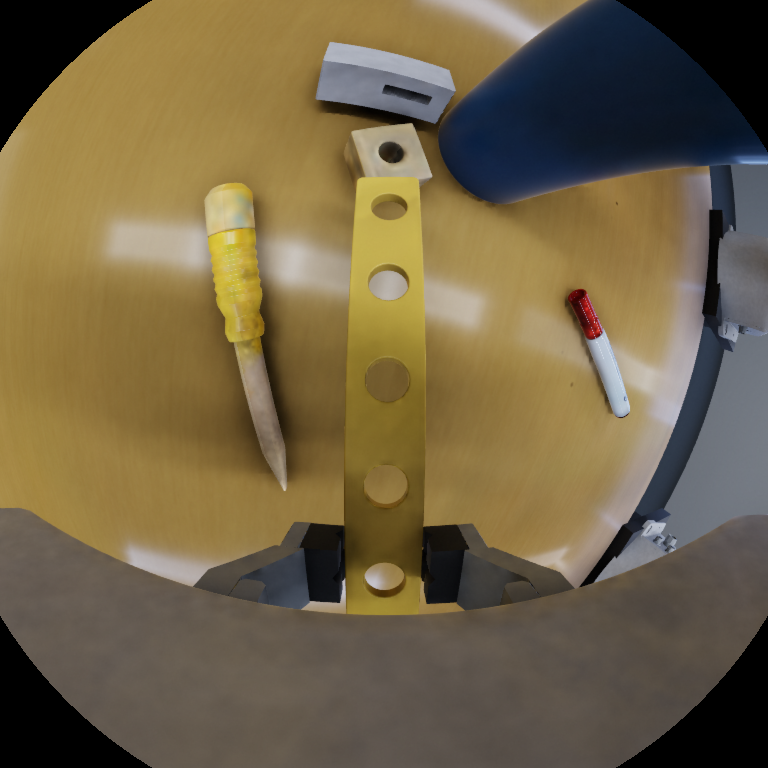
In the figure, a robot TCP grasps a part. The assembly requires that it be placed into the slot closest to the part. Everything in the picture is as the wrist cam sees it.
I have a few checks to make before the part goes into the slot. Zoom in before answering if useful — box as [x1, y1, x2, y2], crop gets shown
[160, 0, 600, 440]
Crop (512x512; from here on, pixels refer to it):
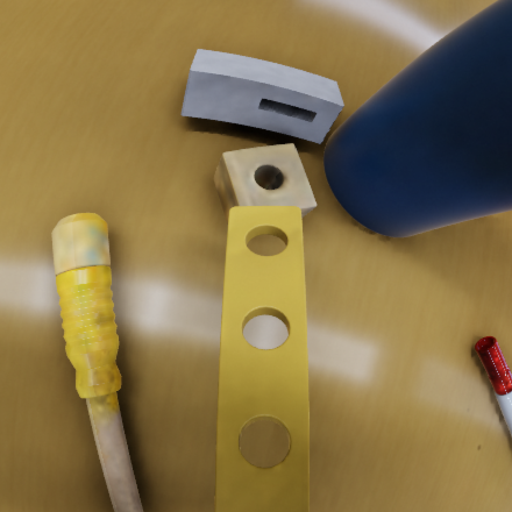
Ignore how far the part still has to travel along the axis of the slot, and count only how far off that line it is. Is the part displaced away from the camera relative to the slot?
Yes
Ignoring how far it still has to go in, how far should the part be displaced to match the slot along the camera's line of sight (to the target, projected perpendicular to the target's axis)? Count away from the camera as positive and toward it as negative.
-3.0 mm
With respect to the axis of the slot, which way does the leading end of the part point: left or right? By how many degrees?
Right, 1 degree
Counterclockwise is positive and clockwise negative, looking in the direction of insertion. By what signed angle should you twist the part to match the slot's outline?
-16°
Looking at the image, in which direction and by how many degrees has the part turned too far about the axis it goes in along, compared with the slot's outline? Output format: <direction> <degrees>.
counterclockwise 16
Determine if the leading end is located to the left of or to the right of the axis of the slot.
Left
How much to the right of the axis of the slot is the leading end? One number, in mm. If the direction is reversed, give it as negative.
-9.3
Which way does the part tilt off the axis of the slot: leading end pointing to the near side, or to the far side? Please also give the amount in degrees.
Far side, 1 degree
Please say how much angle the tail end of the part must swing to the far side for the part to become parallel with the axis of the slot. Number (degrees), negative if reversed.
1
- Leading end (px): [265, 209]
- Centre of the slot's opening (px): [287, 110]
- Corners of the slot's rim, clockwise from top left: [261, 98], [317, 112], [311, 122], [257, 108]
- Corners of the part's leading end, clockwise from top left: [231, 204], [300, 205], [299, 215], [232, 214]
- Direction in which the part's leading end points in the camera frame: [0.02, -0.99, 0.12]
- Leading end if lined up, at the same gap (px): [295, 202]
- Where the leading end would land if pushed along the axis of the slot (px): [265, 116]
